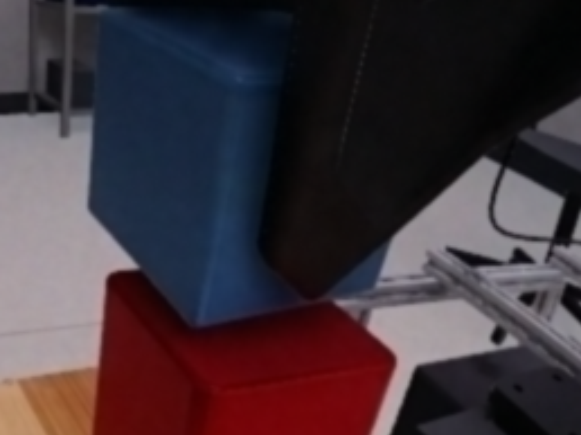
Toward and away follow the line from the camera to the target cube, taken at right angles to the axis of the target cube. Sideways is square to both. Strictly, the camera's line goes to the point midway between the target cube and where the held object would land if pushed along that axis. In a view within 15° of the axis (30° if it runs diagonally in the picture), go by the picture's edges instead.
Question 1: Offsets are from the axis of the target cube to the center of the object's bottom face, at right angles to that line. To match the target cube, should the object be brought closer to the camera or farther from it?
Closer
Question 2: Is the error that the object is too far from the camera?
Yes
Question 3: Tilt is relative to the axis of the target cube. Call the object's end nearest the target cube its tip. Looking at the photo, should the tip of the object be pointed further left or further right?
It should be pointed further right.
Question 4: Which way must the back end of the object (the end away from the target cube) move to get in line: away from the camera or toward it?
Away from the camera
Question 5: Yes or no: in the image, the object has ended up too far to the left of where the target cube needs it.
Yes
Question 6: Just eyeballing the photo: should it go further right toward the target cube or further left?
It should go further right.
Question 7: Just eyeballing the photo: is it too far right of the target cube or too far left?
It's too far left.
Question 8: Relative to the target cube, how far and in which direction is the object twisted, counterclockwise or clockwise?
It's twisted 4° counterclockwise.
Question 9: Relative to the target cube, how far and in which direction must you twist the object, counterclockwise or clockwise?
Twist it 4° clockwise.
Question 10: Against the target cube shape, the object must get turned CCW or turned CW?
CW
